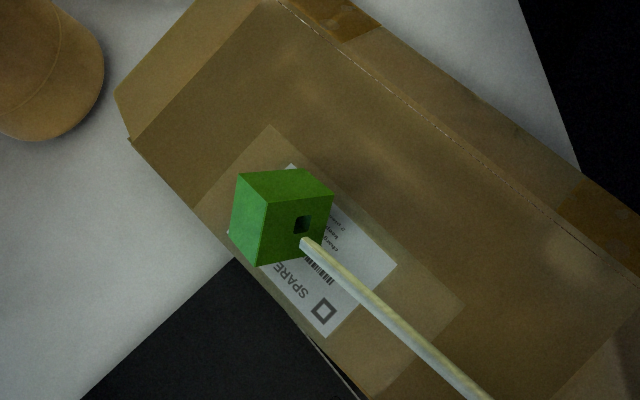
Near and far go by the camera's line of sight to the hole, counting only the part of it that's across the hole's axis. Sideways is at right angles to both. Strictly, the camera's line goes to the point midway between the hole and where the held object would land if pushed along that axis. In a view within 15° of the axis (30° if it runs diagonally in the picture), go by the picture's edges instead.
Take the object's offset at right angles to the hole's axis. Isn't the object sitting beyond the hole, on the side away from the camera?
No
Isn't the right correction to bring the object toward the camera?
No
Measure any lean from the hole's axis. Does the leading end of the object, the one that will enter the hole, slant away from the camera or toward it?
toward
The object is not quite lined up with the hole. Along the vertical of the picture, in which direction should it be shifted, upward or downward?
Upward
